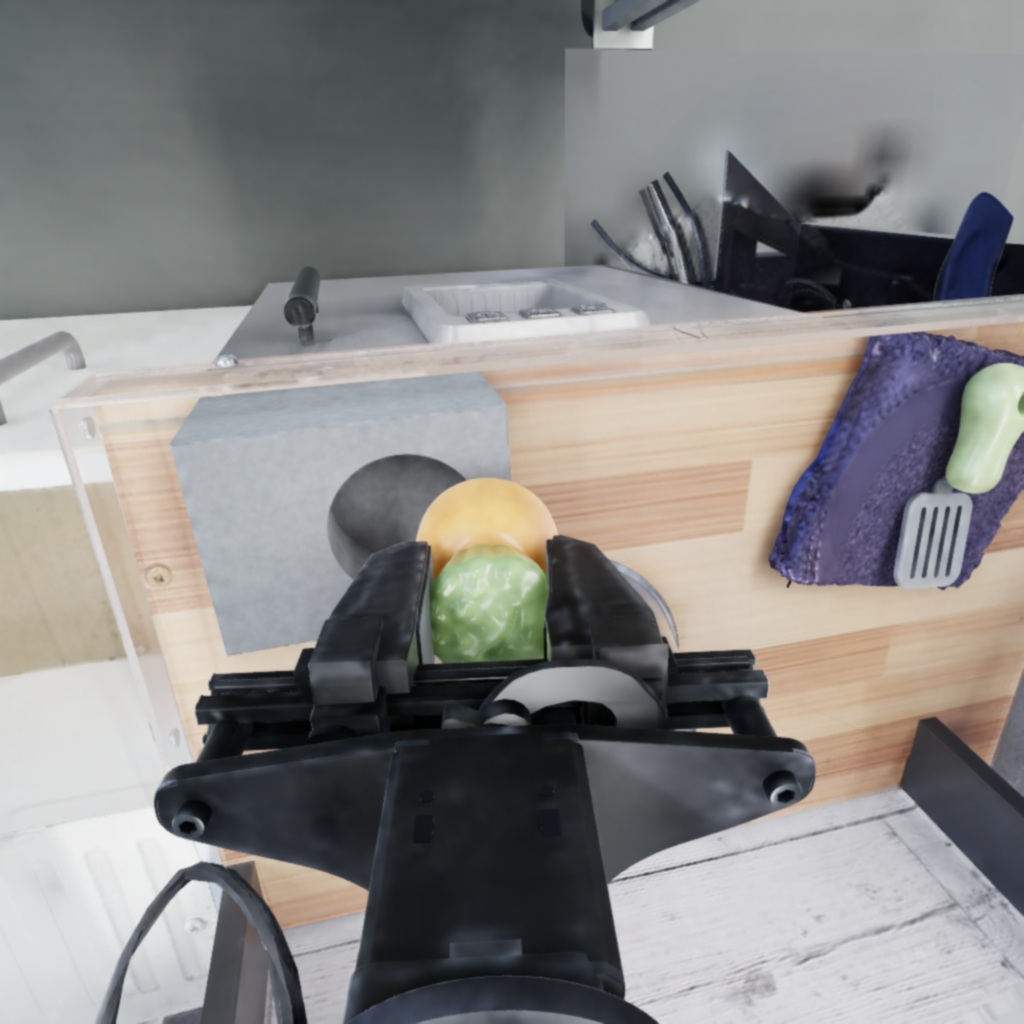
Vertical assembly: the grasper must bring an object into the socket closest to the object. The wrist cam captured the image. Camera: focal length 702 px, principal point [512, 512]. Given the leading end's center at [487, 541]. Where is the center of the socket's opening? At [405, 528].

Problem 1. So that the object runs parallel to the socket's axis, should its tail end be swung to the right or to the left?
Right
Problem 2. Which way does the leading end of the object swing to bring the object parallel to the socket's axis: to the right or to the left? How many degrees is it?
Left, 10.5°
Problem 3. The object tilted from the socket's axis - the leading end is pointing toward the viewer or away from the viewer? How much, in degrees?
Away, 3.4°
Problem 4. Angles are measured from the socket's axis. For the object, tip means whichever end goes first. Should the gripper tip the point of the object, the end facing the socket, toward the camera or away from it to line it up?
Toward the camera
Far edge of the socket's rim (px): [429, 590]
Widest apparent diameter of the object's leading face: 137 px
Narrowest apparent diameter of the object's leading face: 124 px
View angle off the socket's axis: 25.3°
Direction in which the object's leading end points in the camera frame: [-0.04, -0.40, 0.92]
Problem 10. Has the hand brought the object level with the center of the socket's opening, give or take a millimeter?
No
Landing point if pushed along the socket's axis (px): [478, 520]
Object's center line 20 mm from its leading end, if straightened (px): [503, 576]
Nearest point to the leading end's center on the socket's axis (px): [410, 549]
